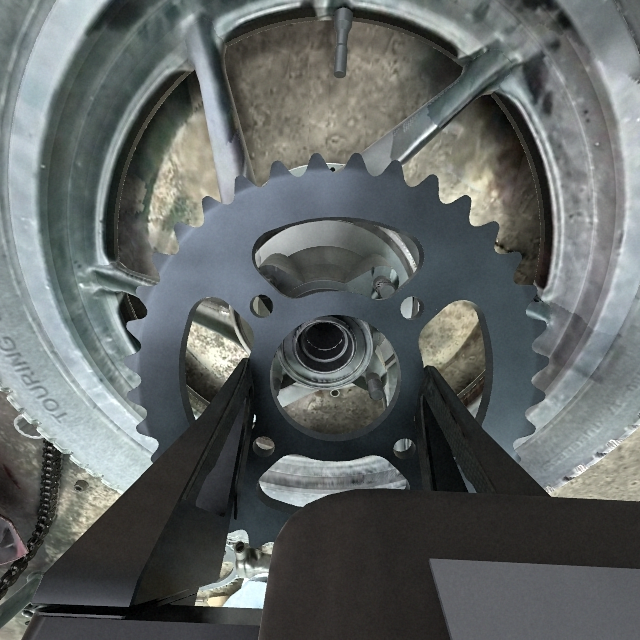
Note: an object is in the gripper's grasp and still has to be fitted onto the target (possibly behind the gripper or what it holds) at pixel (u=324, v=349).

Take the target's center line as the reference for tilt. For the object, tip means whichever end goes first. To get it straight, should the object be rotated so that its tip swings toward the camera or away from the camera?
Toward the camera

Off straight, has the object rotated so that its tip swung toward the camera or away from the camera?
Away from the camera

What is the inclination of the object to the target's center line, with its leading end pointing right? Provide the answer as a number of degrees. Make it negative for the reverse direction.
-1

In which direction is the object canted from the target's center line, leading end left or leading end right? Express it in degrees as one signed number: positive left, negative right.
1

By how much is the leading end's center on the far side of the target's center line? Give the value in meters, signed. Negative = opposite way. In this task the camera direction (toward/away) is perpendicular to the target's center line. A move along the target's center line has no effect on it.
-0.0002
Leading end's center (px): (334, 375)
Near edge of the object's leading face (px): (329, 158)
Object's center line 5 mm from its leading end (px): (335, 379)
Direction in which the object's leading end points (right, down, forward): [0.01, -0.13, 0.99]
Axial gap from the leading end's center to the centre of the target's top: 0.0267 m
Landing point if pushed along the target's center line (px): (333, 348)
